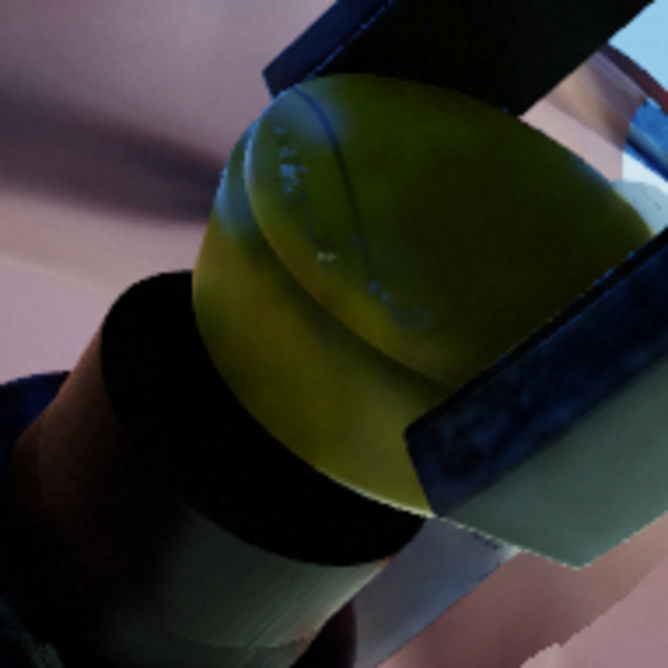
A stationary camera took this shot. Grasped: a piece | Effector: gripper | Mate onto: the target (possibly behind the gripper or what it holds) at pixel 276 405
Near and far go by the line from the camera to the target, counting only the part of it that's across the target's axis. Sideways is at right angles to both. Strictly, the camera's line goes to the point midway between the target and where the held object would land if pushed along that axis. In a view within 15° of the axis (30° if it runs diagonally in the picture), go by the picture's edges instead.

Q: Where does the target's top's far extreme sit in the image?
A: (342, 332)
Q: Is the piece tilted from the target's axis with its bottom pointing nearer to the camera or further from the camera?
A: Further
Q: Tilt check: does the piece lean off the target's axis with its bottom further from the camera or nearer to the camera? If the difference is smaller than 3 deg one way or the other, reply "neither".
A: Further
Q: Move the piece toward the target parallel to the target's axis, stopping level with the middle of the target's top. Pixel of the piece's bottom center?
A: (364, 390)
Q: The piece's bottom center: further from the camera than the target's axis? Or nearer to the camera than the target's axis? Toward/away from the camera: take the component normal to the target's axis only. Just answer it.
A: Further
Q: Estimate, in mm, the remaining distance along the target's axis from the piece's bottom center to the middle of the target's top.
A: 7.8 mm
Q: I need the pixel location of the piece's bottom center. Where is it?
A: (413, 333)
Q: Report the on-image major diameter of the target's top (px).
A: 383 px
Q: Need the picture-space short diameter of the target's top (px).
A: 229 px
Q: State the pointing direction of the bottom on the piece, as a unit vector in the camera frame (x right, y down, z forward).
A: [-0.32, 0.80, 0.51]
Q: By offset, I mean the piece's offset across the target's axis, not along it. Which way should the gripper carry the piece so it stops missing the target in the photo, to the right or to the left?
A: It should carry it to the left.
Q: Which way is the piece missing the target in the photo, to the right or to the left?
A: It's missing it to the right.
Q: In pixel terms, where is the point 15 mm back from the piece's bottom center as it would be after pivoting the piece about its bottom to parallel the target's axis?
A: (515, 206)
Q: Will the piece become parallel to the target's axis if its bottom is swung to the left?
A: Yes
